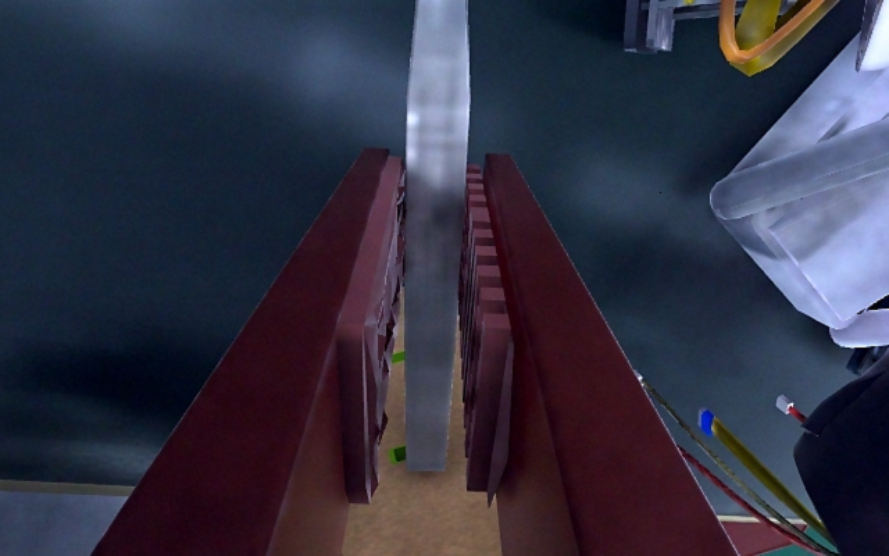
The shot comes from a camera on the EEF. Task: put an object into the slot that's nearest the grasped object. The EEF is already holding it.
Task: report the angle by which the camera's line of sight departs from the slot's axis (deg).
41
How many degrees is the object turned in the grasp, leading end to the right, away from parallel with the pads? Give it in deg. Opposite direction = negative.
0
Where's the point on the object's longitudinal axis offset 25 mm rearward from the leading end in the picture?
(429,379)
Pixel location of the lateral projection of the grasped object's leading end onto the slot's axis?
(415,444)
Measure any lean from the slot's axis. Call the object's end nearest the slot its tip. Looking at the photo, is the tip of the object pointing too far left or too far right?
It's pointing too far left.
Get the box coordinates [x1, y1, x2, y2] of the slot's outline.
[393, 437, 440, 462]
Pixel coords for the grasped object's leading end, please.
(425,466)
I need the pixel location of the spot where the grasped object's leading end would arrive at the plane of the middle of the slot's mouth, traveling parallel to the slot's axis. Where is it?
(426,471)
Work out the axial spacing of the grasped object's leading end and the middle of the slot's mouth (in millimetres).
1.5
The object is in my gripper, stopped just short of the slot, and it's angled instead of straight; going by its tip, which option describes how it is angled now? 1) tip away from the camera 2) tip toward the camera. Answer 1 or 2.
1
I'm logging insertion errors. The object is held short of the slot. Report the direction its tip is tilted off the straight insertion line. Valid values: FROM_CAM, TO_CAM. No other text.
FROM_CAM
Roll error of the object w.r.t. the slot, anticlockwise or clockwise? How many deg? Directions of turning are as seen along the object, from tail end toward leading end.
15° clockwise
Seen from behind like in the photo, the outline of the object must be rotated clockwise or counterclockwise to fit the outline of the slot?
counterclockwise
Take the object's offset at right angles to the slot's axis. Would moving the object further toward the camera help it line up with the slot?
No
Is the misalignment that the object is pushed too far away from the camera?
No
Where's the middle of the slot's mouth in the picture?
(416,449)
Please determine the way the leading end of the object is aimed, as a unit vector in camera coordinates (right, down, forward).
[-0.05, 0.85, 0.52]
